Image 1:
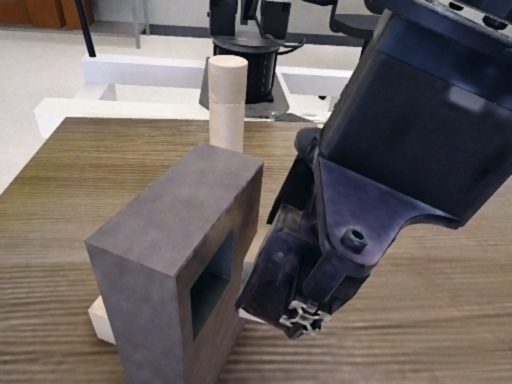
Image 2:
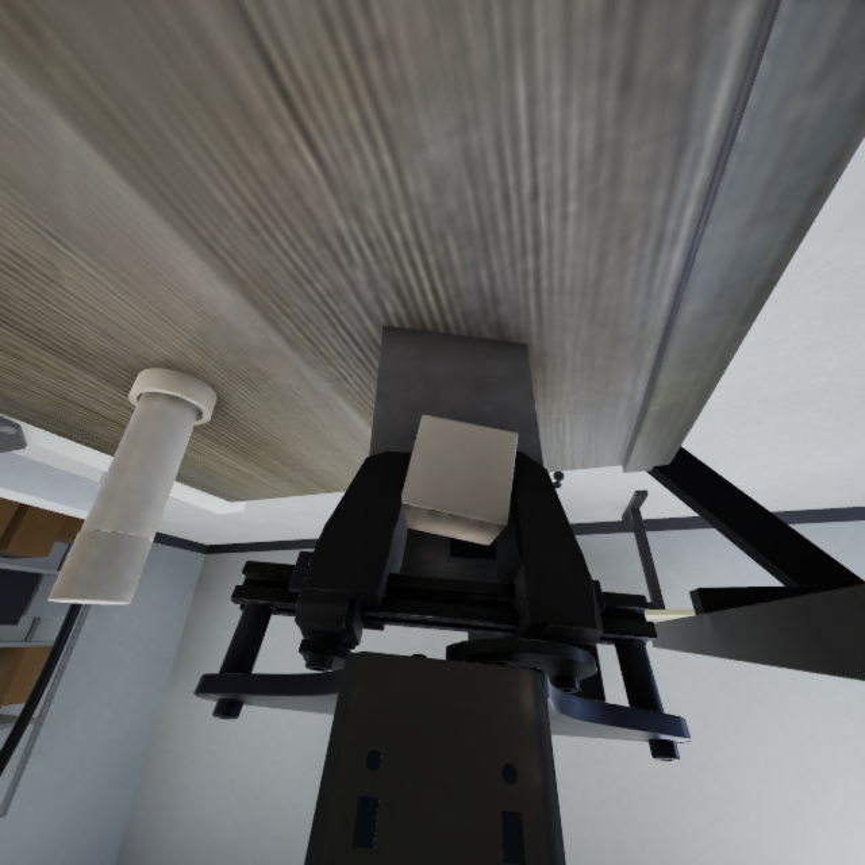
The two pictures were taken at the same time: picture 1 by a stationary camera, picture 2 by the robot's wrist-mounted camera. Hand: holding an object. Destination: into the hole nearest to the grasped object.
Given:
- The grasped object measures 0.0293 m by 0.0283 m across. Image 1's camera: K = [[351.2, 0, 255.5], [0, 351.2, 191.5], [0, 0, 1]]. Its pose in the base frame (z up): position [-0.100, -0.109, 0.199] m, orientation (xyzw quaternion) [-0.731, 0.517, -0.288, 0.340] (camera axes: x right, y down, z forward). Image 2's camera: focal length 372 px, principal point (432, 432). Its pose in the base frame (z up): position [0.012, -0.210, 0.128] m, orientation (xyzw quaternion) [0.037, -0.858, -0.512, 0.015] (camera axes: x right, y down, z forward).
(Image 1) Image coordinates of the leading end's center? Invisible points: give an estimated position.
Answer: (250, 266)

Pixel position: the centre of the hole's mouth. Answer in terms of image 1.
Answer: (213, 283)

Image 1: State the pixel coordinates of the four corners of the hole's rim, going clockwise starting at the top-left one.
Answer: (233, 227), (230, 279), (193, 342), (189, 289)

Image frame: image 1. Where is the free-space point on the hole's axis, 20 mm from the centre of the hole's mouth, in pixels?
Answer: (262, 302)

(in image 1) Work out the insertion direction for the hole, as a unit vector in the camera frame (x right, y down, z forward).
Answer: [-0.92, -0.28, 0.26]

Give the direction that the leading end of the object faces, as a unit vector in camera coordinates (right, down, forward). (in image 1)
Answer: [-0.97, -0.18, 0.18]

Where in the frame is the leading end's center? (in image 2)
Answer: (453, 497)

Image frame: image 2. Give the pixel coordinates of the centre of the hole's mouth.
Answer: (492, 515)

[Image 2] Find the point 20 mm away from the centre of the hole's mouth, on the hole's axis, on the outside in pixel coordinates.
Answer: (510, 498)

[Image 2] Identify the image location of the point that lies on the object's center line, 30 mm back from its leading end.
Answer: (462, 466)

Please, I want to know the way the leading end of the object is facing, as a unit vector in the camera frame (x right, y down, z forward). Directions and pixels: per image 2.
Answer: [-0.03, 0.44, 0.90]

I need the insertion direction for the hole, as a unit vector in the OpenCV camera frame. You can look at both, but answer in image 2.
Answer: [-0.16, 0.47, 0.87]

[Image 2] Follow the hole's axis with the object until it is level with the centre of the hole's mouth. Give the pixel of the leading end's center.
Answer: (449, 504)

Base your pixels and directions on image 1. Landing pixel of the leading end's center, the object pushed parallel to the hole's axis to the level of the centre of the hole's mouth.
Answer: (231, 260)

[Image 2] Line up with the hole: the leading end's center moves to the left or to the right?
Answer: right

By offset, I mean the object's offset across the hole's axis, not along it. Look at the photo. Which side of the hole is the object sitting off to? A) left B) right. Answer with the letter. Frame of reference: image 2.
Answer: A

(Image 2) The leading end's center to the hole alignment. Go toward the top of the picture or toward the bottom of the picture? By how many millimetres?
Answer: down, 3.5 mm

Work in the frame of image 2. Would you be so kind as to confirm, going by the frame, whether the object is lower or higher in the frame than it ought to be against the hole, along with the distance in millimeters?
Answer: Higher, 3.5 mm

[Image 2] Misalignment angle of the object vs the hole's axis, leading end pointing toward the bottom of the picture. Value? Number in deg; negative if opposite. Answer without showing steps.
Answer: -2

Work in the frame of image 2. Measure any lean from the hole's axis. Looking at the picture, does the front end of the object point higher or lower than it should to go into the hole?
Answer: higher

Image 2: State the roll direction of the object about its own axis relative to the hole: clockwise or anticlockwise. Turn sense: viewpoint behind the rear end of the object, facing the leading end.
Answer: clockwise

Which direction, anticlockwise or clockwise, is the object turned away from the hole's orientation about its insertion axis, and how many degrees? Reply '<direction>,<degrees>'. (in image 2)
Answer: clockwise,11

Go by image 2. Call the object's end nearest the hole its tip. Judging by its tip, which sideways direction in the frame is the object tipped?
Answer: Right

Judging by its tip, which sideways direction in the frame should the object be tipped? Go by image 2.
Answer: Left

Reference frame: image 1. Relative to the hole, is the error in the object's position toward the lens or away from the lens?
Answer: Away from the lens

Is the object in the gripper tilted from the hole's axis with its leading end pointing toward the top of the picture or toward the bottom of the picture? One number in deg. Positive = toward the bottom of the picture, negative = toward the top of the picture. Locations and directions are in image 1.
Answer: +7

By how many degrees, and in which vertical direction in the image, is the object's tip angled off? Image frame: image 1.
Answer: 7° down
